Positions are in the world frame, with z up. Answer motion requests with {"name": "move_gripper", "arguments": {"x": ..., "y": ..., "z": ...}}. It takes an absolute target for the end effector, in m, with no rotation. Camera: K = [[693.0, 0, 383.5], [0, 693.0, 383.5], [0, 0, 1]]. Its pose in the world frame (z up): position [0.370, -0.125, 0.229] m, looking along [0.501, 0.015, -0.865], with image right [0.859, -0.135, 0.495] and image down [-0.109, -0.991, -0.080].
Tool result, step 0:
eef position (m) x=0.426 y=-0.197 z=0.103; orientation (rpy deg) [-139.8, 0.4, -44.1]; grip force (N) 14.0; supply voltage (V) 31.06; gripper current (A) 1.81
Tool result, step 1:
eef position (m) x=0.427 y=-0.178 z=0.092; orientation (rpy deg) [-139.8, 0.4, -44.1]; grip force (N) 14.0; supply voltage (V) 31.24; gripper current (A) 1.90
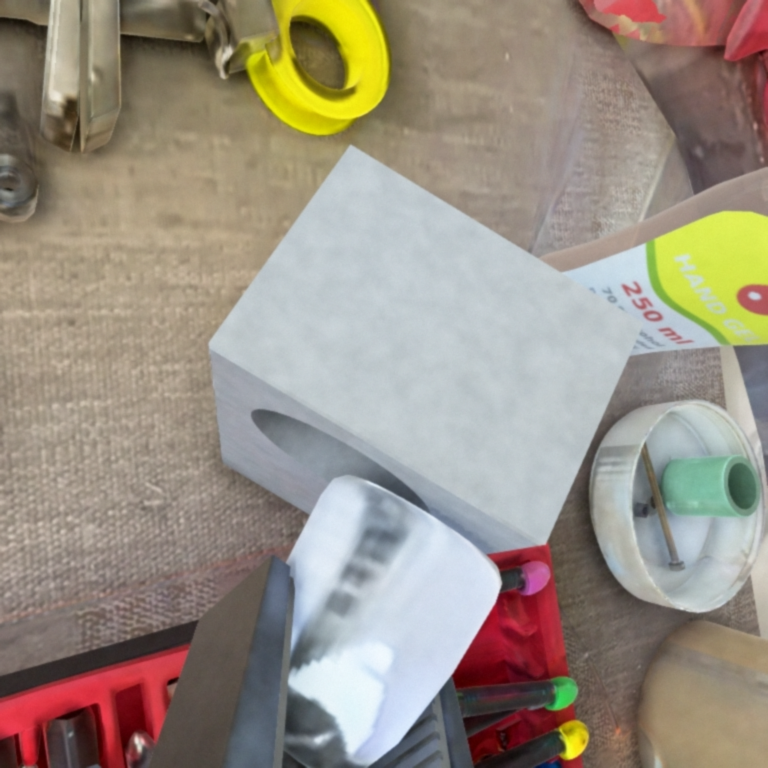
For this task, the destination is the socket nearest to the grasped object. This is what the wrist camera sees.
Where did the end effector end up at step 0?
x=0.426 y=-0.197 z=0.103
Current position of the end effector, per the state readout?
x=0.427 y=-0.178 z=0.092
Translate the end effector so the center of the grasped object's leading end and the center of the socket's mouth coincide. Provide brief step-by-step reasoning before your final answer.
Now at x=0.427 y=-0.178 z=0.092
Move by x=-0.015 y=0.015 z=-0.006
x: 0.427 - 0.015 = 0.412
y: -0.178 + 0.015 = -0.163
z: 0.092 - 0.006 = 0.086
Final answer: {"name": "move_gripper", "arguments": {"x": 0.412, "y": -0.163, "z": 0.086}}
